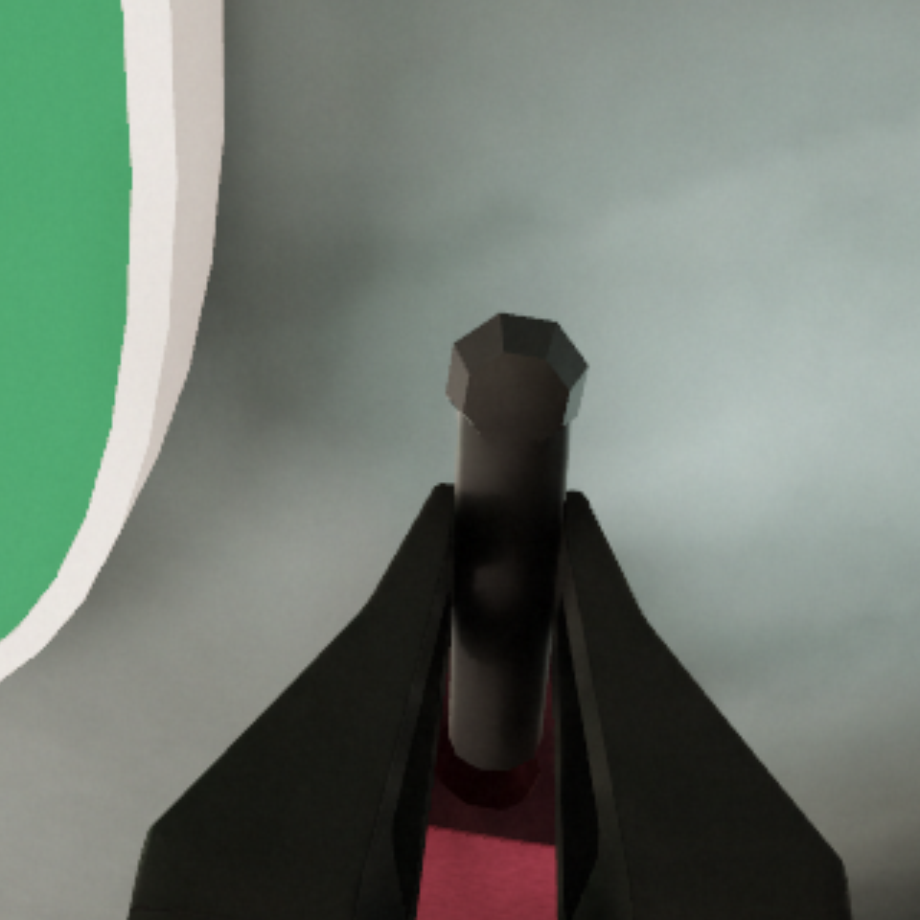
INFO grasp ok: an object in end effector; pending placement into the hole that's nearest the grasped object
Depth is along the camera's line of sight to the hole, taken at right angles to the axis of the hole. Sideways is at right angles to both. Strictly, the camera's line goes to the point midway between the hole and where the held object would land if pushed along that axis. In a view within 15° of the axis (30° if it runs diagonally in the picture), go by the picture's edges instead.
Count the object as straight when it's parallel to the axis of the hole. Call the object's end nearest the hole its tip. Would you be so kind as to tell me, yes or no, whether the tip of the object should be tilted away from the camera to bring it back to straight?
Yes

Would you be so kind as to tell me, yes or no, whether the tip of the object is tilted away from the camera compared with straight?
No

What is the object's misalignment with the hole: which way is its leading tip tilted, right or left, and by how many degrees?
Right, 16 degrees

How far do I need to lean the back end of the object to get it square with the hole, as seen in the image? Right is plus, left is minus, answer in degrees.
16°
